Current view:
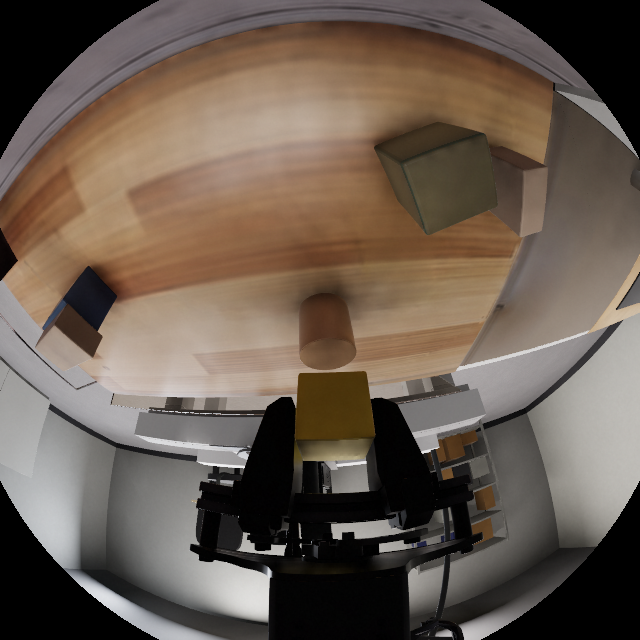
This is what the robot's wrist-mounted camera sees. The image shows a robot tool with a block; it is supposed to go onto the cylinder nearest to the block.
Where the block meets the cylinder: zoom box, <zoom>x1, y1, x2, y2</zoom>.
<zoom>240, 290, 420, 470</zoom>
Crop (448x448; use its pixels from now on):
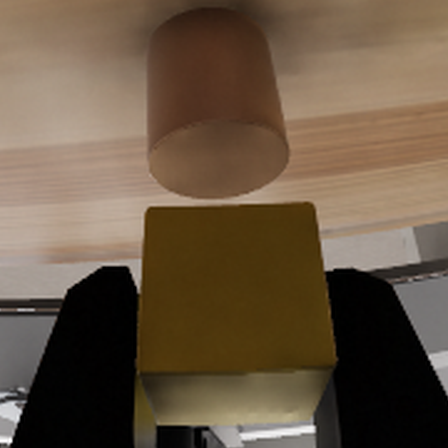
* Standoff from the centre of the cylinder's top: 18.3 mm
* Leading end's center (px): (229, 249)
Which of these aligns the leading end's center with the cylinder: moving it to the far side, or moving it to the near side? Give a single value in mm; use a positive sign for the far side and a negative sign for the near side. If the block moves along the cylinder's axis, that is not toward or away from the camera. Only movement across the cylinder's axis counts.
-0.1
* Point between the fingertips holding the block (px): (231, 299)
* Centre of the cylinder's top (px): (219, 164)
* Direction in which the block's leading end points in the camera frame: [-0.01, -0.67, 0.74]
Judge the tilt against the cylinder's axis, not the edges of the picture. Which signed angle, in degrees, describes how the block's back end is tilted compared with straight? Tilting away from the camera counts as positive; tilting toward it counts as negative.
-6°
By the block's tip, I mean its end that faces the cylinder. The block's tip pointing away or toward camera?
away
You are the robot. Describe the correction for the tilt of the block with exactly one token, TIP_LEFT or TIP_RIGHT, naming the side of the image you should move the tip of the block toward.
TIP_LEFT
